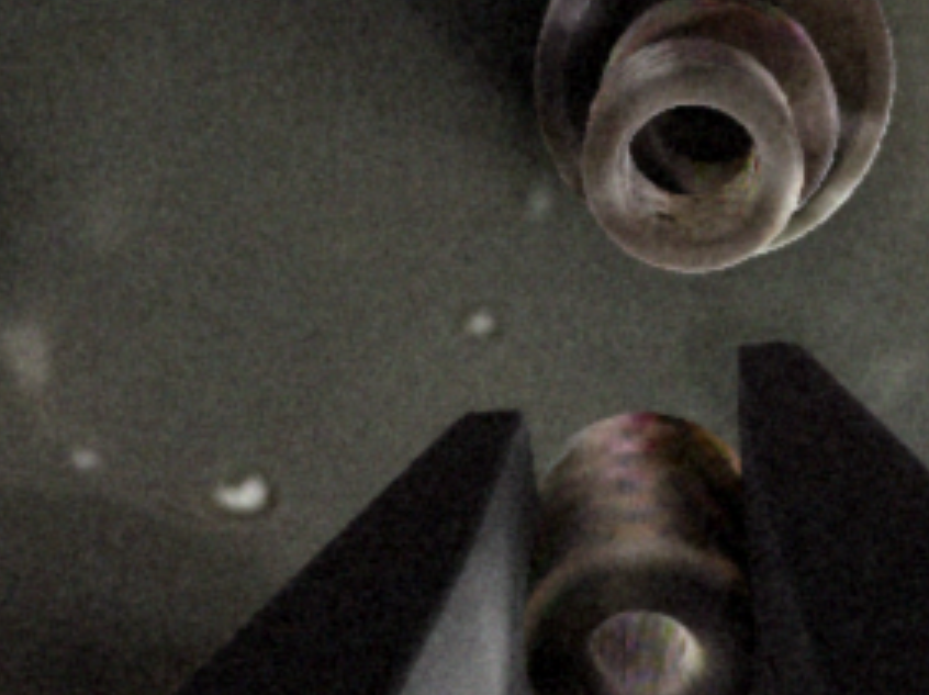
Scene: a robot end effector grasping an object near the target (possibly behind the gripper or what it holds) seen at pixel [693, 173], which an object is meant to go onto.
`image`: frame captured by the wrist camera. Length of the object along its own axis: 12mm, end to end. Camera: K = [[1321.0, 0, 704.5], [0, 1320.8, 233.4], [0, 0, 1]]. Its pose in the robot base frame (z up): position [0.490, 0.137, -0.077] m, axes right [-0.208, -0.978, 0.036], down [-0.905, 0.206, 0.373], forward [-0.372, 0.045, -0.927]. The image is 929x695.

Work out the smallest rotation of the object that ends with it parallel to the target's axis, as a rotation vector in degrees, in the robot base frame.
[0, 1, 0]
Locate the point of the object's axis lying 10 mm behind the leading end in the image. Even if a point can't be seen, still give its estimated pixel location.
[643, 626]
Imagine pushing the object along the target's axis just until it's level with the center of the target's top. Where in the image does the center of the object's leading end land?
[647, 270]
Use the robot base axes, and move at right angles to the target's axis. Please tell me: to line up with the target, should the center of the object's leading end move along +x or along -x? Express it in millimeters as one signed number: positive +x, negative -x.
6.6
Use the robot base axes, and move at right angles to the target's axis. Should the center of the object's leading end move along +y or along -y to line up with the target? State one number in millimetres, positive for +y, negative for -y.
-4.9
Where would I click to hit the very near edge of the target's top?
[690, 63]
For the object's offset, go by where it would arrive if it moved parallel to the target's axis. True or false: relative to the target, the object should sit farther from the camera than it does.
False
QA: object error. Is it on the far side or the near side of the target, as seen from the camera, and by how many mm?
Far side, 7.4 mm
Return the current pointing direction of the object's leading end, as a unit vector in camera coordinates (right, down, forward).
[-0.03, -0.39, 0.92]
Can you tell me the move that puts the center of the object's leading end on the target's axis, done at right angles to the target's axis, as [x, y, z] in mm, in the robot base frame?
[6.6, -4.9, 0.0]
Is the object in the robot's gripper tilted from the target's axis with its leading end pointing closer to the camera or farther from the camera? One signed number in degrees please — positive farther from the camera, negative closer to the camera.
-1
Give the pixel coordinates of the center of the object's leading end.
[645, 499]
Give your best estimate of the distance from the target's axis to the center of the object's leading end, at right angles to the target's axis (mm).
8.2 mm
